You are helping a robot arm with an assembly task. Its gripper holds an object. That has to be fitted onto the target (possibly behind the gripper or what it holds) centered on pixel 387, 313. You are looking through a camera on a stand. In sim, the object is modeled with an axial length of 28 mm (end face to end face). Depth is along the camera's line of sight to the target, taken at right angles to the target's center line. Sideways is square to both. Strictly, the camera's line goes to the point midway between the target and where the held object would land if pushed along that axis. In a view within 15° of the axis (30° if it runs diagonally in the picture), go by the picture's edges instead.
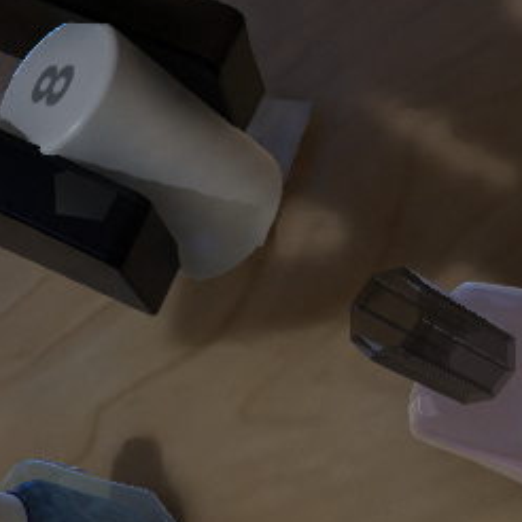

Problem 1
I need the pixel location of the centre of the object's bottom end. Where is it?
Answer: (223, 212)
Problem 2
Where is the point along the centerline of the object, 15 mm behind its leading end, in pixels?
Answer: (136, 147)
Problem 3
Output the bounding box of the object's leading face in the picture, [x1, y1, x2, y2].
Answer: [167, 147, 283, 279]
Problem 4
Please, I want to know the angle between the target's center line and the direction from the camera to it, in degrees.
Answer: 41
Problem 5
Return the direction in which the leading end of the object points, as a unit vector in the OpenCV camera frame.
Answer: [0.57, 0.38, 0.73]
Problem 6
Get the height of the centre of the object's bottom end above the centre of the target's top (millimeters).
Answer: 29.6
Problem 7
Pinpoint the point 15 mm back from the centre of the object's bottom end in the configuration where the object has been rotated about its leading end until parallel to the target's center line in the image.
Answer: (130, 161)
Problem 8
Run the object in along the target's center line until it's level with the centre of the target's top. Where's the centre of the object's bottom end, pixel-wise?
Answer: (370, 293)
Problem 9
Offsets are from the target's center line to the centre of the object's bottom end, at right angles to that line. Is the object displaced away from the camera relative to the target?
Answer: Yes
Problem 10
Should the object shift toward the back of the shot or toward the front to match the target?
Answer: Toward the front
